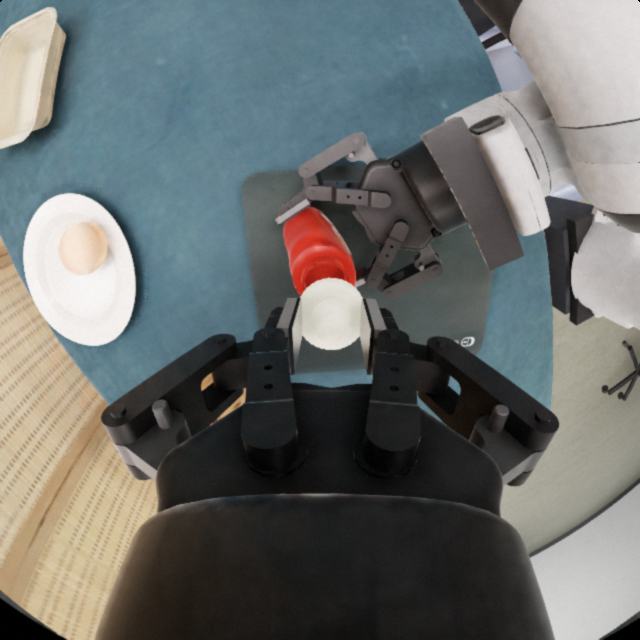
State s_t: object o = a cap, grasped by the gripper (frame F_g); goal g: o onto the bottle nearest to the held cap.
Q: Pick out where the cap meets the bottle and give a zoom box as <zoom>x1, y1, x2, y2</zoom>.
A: <zoom>290, 240, 420, 370</zoom>
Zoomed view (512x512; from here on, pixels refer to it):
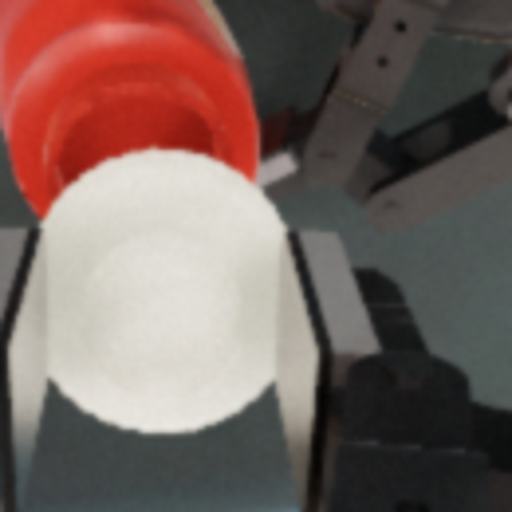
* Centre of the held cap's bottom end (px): (162, 282)
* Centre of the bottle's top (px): (139, 172)
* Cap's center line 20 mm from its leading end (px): (162, 312)
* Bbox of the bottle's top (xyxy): [45, 81, 233, 260]
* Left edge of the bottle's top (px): (45, 191)
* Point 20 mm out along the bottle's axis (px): (148, 218)
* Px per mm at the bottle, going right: 6.3
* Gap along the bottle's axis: 21.9 mm
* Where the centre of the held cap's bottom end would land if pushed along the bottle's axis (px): (151, 226)

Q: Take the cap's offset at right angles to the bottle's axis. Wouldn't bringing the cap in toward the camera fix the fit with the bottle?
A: Yes

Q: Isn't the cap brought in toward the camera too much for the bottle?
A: No

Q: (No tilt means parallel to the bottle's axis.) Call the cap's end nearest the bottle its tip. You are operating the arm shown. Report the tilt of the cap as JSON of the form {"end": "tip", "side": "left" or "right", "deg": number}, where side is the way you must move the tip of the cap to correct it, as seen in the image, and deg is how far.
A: {"end": "tip", "side": "left", "deg": 2}

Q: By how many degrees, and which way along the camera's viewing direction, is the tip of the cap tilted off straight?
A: 14° away from the camera

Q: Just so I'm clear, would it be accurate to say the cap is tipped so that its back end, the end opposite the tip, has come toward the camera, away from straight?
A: Yes
